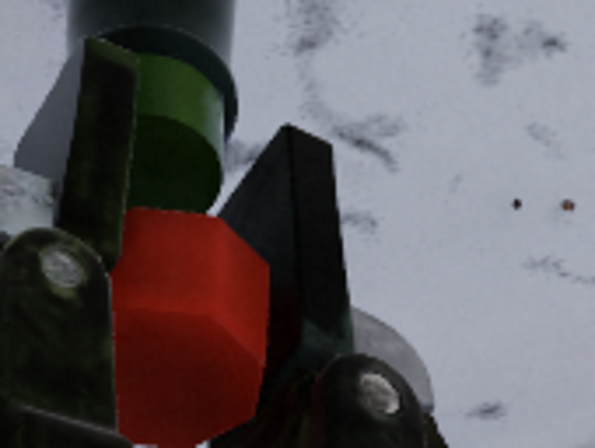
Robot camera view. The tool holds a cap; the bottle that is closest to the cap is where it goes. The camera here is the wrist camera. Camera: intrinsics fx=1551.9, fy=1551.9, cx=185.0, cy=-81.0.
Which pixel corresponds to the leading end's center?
(164, 284)

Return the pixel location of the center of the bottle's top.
(141, 176)

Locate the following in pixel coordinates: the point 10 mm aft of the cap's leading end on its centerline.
(160, 351)

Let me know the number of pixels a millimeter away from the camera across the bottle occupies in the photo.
6.1

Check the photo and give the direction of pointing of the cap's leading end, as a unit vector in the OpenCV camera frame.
[0.03, -0.53, 0.84]

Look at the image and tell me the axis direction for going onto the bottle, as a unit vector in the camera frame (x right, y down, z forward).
[0.01, -0.54, 0.84]

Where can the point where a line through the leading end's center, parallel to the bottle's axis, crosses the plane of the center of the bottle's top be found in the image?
(167, 189)

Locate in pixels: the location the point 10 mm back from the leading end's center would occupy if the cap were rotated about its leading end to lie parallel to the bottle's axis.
(162, 351)

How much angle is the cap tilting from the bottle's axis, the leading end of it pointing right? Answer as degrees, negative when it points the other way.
1

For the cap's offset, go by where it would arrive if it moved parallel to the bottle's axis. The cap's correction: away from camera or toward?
Toward the camera.

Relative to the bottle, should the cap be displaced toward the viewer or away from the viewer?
Toward the viewer

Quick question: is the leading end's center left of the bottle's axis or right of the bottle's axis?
right
